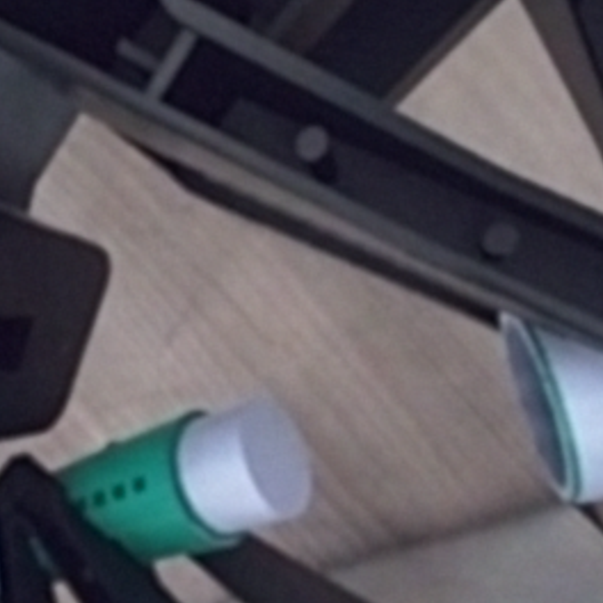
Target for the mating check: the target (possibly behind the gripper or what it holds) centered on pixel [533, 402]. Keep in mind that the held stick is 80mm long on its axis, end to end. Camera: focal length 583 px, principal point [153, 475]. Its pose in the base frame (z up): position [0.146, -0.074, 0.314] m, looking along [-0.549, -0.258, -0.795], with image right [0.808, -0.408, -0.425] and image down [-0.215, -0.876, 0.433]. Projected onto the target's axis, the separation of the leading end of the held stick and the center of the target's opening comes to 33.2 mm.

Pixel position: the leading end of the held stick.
[277, 455]
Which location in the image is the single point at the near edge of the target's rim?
[550, 399]
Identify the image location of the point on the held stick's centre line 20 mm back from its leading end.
[182, 486]
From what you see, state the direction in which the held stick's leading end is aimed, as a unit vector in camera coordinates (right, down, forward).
[0.72, -0.26, -0.65]
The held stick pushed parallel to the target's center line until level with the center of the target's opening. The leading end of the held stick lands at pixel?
[515, 383]
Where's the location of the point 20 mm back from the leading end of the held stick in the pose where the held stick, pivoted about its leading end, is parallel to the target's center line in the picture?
[167, 488]
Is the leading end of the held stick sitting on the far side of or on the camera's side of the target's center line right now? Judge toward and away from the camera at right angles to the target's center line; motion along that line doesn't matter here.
Far side
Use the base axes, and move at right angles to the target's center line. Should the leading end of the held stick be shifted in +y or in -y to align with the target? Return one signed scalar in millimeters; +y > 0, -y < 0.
0
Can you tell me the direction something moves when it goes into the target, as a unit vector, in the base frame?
[0.99, 0.00, -0.14]
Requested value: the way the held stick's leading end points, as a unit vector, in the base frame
[0.99, 0.10, 0.10]
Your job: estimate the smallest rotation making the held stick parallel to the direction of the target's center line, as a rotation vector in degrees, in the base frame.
[-1, 13, -6]
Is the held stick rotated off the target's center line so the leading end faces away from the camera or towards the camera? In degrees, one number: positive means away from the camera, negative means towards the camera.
-15
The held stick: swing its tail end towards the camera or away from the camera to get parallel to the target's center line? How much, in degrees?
Towards, 15°
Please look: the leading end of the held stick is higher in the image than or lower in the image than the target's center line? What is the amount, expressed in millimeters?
Higher, 3 mm
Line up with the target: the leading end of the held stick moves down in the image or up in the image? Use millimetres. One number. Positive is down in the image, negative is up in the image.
3
